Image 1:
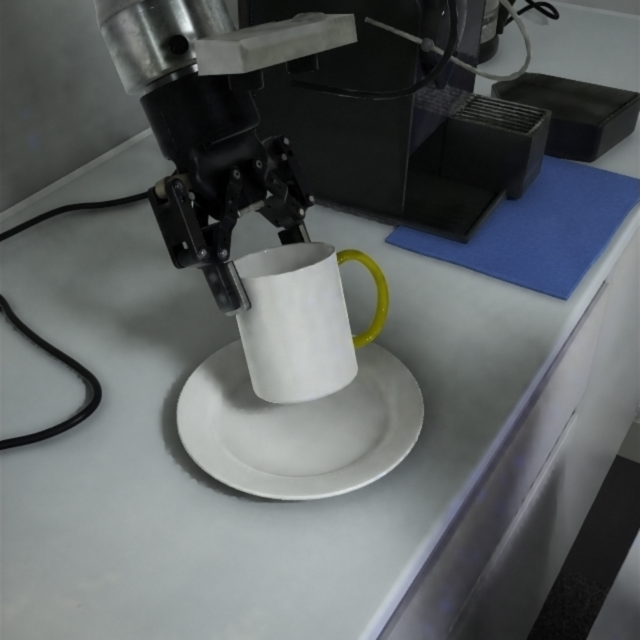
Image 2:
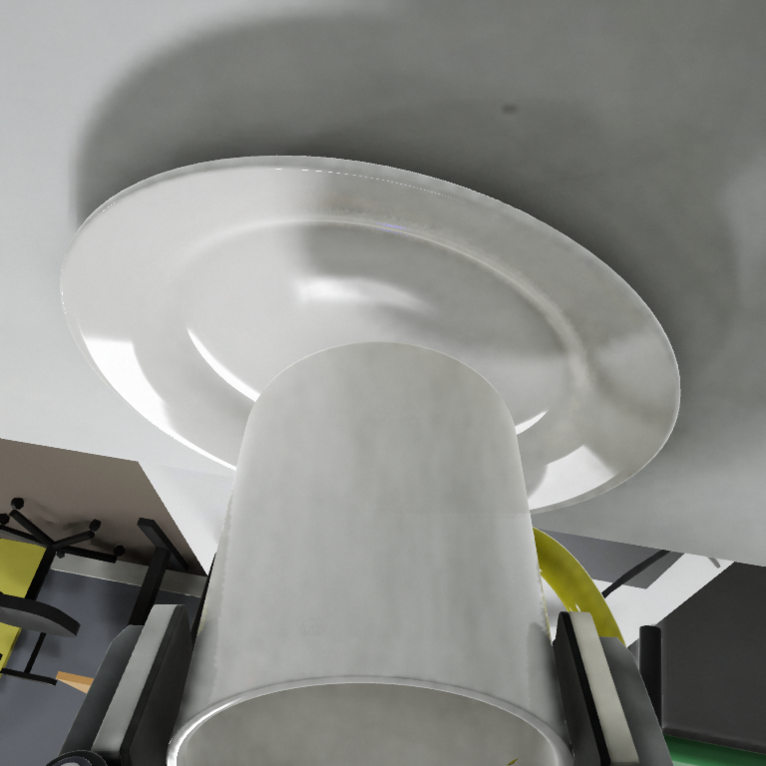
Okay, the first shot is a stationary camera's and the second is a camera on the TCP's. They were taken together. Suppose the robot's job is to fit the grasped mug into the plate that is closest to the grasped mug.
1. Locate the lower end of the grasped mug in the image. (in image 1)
(306, 381)
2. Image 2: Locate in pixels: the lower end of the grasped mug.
(380, 443)
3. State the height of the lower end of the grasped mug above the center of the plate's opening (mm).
14.7 mm
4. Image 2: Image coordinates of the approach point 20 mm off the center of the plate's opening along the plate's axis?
(346, 454)
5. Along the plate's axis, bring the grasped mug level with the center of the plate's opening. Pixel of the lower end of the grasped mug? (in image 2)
(389, 402)
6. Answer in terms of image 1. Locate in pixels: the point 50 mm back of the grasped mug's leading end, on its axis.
(293, 320)
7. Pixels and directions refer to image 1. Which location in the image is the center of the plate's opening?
(300, 402)
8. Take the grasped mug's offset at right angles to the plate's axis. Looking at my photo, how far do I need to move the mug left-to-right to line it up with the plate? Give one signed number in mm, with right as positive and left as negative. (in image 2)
-9.5 mm
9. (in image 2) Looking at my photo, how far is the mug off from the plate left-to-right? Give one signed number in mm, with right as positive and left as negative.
+9.5 mm
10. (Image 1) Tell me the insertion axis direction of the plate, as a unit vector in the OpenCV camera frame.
[0.01, 0.79, 0.61]
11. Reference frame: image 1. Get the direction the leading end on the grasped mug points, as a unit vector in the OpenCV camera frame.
[0.19, 0.93, 0.32]
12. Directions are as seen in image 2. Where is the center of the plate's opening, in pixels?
(359, 397)
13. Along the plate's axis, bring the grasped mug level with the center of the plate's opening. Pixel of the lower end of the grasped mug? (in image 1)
(306, 395)
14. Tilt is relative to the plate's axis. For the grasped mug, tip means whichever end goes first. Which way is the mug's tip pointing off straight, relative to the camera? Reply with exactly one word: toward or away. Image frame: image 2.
away
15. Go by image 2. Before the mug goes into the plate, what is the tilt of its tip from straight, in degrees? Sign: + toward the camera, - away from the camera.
-20°
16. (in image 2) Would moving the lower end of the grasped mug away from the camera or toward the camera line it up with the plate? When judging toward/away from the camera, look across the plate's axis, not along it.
Away
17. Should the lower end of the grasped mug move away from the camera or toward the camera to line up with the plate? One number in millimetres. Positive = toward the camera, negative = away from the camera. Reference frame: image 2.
-1.7
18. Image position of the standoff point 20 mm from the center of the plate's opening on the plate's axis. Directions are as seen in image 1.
(299, 383)
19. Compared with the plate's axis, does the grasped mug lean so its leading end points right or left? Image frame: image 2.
Left
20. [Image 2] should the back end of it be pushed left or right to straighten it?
left
